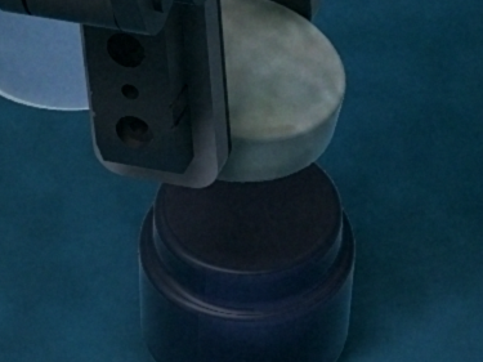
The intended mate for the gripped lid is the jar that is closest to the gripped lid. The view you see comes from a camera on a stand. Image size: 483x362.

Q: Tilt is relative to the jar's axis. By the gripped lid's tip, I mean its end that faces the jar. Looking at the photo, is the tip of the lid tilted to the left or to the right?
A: To the left.
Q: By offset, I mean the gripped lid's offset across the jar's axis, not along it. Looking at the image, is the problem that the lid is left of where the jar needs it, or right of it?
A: It's left of it.
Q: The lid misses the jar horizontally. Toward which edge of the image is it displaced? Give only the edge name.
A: left
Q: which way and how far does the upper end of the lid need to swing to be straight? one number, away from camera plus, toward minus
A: -6°
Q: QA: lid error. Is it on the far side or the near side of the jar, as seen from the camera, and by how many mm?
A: Near side, 6.7 mm
